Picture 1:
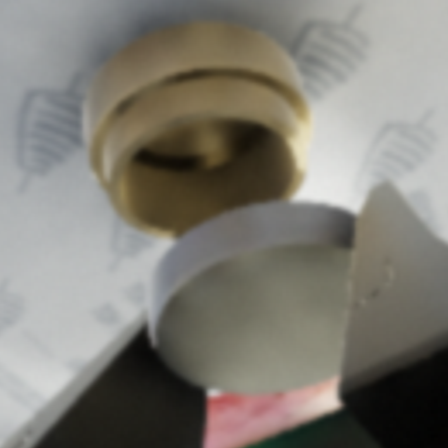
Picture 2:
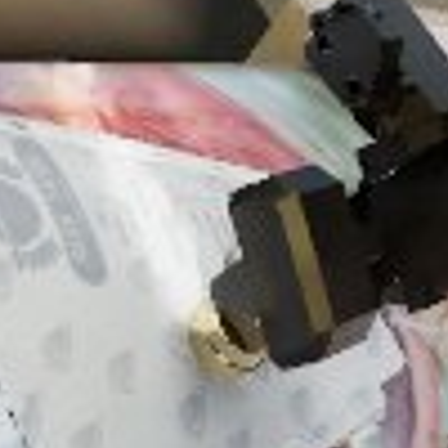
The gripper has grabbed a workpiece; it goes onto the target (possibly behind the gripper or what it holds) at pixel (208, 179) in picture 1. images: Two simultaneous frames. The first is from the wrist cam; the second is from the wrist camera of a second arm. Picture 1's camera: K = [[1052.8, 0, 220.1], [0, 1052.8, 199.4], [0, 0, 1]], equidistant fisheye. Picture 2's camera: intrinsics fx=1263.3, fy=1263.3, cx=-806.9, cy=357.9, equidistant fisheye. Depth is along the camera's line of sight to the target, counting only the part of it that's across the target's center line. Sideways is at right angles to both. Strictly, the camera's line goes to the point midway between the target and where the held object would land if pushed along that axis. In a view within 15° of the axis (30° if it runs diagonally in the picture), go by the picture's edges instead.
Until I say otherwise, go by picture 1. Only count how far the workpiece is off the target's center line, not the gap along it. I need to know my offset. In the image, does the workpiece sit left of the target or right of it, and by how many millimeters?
Right of it, 6 mm

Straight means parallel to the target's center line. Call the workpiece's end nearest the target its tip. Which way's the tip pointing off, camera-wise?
Away from the camera.

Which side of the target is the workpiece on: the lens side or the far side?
the far side

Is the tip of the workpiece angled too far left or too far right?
Too far right

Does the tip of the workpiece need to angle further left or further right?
Further left
